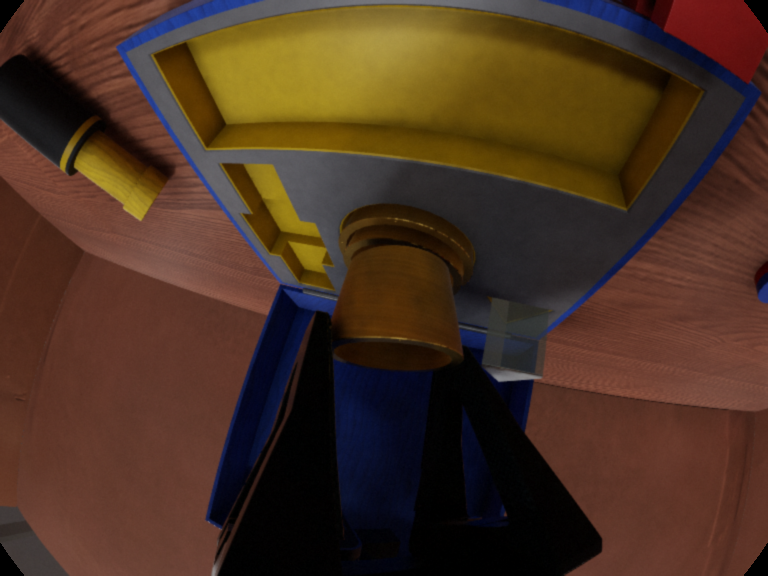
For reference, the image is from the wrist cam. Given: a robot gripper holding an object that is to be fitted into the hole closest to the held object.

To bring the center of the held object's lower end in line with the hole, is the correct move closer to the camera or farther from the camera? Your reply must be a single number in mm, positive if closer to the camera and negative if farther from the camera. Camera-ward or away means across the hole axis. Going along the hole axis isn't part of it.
-20

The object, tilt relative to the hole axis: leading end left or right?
Left

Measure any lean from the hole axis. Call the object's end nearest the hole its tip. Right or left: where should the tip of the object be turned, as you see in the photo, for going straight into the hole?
right

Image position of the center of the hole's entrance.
[401, 274]

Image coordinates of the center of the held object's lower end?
[399, 272]

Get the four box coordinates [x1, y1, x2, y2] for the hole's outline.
[351, 244, 452, 297]

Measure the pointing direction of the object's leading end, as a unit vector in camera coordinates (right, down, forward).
[0.09, -0.90, 0.43]

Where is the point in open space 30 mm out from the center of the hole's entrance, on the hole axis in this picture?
[382, 343]

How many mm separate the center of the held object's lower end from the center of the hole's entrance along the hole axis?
9 mm

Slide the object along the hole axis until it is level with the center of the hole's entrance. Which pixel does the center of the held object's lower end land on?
[405, 249]

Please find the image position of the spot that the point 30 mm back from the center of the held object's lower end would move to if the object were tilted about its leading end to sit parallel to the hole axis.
[375, 355]
